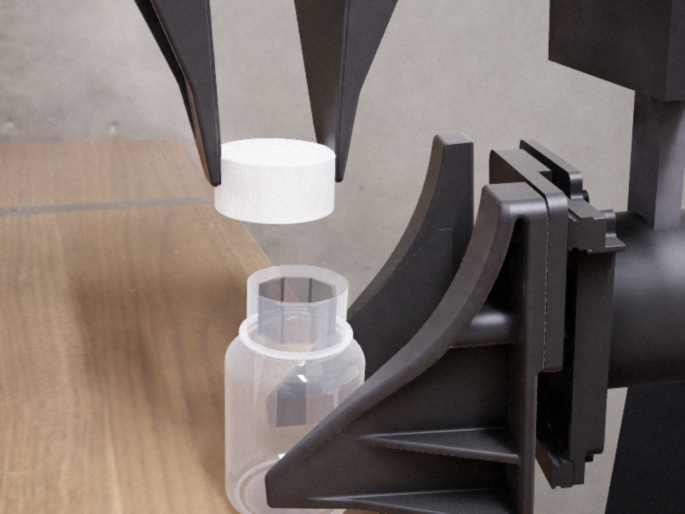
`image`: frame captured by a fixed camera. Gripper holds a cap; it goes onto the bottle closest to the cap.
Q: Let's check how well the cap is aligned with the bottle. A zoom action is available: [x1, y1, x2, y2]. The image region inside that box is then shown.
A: [100, 100, 380, 380]
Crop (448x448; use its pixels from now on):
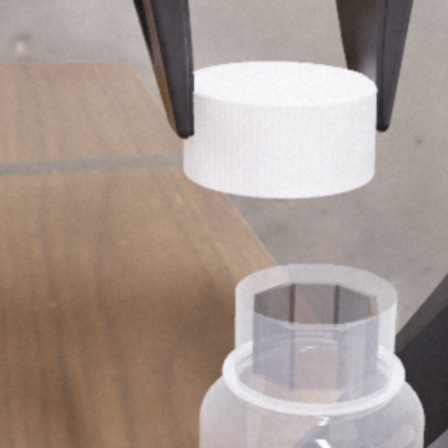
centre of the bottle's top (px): (315, 304)
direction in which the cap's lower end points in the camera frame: [-0.04, 0.94, 0.34]
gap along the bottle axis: 25.2 mm
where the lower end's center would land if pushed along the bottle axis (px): (277, 289)
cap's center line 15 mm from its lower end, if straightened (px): (280, 95)
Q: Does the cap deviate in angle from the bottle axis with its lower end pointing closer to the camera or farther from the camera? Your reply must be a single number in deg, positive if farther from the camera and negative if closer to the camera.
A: 0
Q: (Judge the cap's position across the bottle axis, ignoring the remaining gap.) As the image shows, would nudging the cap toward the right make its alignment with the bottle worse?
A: No
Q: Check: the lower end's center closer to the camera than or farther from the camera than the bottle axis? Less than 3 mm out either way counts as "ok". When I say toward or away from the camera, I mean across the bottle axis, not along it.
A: farther
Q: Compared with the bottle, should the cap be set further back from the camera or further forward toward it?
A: Further forward
